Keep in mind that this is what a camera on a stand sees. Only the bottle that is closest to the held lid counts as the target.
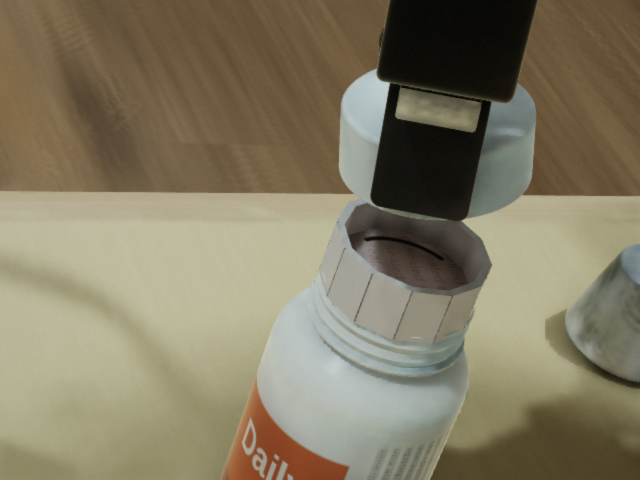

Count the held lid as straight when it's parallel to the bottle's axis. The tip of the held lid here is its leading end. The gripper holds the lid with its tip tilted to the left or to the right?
The tip is tilted to the right.
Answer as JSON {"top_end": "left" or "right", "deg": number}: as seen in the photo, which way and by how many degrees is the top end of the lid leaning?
{"top_end": "left", "deg": 15}
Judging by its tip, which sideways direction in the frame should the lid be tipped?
Left
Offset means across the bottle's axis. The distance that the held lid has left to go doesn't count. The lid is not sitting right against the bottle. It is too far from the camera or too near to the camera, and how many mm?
Too near to the camera, by 1 mm.
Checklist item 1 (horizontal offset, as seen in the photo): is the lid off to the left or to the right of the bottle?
Left
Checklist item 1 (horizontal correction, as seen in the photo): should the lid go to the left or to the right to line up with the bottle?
Right
